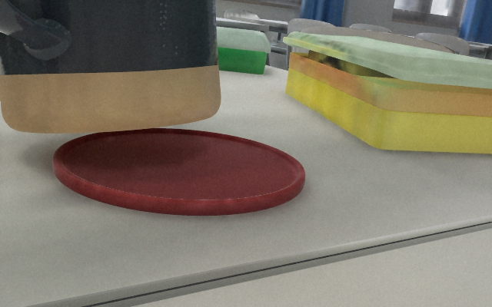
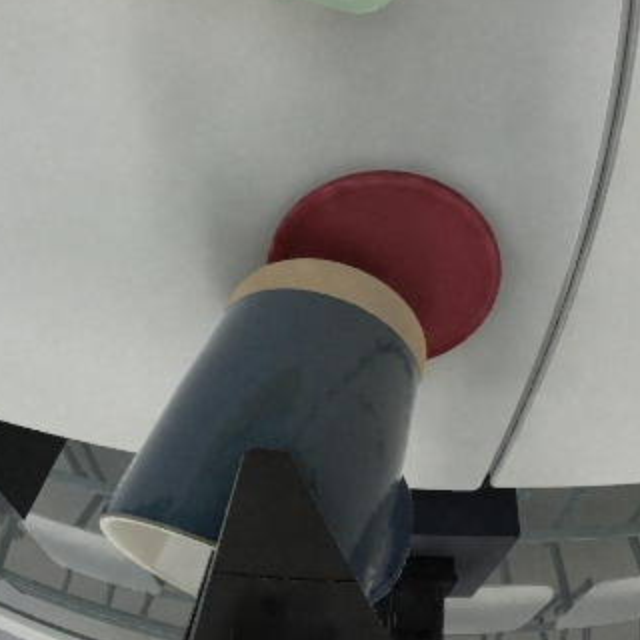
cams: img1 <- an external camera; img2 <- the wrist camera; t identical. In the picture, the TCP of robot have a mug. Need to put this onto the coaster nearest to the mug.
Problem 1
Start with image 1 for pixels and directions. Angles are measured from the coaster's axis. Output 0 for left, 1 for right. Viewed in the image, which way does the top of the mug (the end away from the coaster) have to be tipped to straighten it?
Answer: 1

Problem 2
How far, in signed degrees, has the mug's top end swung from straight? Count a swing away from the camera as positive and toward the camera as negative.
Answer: +7°

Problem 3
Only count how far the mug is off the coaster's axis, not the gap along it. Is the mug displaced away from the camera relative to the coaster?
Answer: Yes

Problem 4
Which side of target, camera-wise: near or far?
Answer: Far.

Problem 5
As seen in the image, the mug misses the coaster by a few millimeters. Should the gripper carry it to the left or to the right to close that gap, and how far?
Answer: To the right, 24.6 mm

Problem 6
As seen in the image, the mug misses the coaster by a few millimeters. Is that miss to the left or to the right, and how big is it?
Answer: To the left, 24.6 mm
